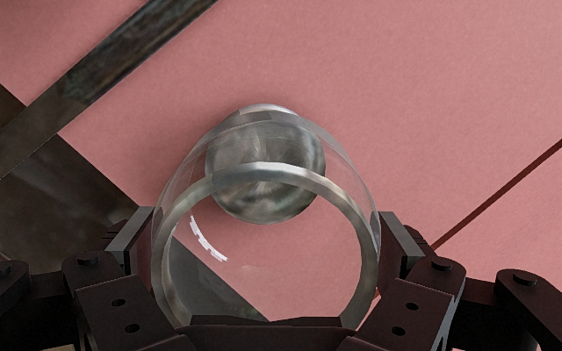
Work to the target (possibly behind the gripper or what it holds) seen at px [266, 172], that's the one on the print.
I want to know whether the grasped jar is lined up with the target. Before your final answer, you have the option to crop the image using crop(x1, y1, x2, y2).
crop(150, 101, 400, 351)
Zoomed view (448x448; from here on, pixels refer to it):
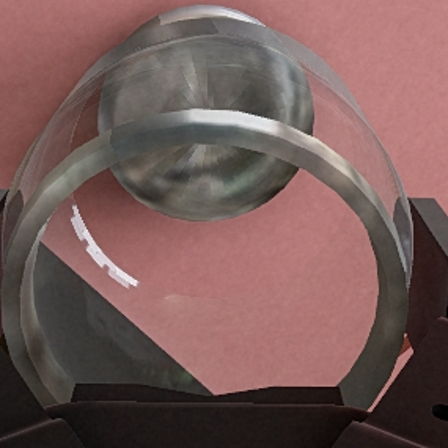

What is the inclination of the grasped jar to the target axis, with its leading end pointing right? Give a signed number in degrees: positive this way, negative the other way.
+6

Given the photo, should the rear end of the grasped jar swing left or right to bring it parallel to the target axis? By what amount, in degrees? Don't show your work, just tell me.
Right, 6°

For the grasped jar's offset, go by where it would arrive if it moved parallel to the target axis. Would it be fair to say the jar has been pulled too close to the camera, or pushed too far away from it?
pulled

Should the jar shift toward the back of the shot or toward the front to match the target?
Toward the back

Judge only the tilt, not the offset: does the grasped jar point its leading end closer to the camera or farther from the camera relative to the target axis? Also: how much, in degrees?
Farther, 2°

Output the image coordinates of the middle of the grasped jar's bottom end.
[212, 173]

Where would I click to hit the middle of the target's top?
[208, 127]

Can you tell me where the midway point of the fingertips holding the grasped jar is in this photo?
[209, 234]

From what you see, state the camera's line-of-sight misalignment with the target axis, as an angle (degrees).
19°

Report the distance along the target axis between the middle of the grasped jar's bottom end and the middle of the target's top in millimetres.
57.5 mm

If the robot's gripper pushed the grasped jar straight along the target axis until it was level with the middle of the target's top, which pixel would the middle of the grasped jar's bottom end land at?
[195, 105]

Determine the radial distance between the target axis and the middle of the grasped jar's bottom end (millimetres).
8.4 mm
